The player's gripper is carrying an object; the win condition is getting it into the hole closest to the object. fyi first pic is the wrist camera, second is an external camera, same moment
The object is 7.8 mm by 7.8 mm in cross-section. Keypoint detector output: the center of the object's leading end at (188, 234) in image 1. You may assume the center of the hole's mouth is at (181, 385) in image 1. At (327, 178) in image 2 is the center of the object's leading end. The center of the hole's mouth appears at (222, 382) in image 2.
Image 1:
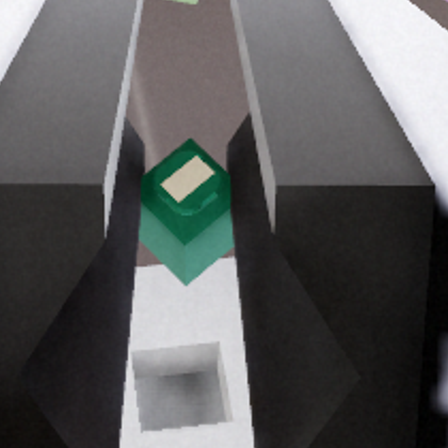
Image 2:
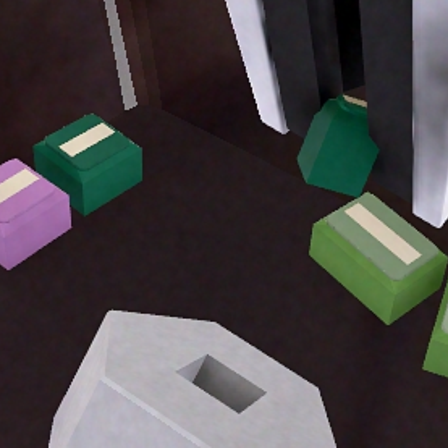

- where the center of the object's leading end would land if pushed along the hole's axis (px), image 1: (183, 398)

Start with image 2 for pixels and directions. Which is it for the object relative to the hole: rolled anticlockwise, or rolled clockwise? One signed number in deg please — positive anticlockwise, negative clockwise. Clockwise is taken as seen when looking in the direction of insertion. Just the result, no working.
+35
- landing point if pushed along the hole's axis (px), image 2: (218, 386)
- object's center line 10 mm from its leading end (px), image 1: (187, 188)
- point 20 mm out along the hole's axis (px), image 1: (183, 296)

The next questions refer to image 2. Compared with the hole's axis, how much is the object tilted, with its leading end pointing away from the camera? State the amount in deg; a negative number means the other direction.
+9

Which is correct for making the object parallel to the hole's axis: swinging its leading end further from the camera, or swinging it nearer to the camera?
nearer
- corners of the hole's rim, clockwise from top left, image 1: (130, 351), (219, 341), (233, 421), (140, 432)
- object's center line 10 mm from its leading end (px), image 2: (354, 114)

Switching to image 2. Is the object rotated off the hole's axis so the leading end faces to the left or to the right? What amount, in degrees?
right, 5°

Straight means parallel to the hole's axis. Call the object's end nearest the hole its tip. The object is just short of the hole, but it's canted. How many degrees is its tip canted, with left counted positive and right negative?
-5°
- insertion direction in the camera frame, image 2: [-0.47, 0.88, 0.12]
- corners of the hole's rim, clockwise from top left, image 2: (174, 371), (207, 353), (267, 392), (239, 414)

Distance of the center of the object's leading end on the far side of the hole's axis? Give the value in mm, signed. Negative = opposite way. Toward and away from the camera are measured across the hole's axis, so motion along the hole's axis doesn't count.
-1.7
